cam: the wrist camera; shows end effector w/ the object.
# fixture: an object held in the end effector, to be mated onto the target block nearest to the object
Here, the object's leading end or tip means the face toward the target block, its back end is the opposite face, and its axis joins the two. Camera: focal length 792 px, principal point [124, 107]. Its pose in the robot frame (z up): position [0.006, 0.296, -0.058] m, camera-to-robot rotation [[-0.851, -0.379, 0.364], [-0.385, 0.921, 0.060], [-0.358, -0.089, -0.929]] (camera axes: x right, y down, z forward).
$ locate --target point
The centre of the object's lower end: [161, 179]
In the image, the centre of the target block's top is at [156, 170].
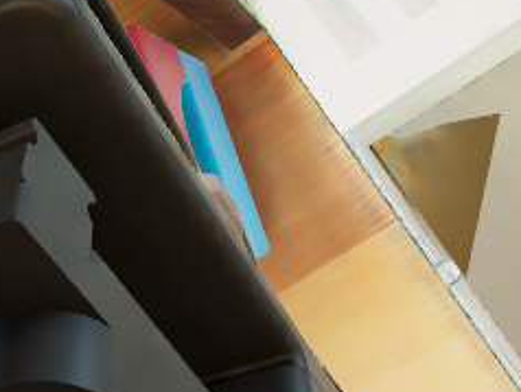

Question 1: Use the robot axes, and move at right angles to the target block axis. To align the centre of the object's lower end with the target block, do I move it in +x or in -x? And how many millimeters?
2.8 mm +x

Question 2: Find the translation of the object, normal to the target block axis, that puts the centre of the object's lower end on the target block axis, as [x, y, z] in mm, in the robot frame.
[2.8, -1.2, 0.0]

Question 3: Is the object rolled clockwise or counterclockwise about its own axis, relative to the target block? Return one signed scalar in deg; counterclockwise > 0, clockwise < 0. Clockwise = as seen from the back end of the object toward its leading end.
1

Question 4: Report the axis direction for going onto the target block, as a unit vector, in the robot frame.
[0.00, 0.00, -1.00]

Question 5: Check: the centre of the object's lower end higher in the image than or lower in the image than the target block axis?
Lower

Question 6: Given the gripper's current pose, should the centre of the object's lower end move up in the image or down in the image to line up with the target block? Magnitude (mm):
2.2 mm up

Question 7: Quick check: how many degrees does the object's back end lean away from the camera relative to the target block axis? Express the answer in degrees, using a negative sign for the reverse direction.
1

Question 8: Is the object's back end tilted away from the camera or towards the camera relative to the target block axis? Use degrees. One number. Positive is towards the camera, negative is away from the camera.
-1

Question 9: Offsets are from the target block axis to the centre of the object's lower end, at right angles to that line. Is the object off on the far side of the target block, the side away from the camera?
No

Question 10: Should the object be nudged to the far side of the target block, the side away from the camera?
Yes

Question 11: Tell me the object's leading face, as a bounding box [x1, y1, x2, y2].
[73, 45, 260, 316]

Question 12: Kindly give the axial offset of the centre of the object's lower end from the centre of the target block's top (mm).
2.2

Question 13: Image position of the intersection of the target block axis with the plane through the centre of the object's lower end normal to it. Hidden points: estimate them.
[153, 170]

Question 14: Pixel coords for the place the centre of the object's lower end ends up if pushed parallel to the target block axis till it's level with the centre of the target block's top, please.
[164, 179]
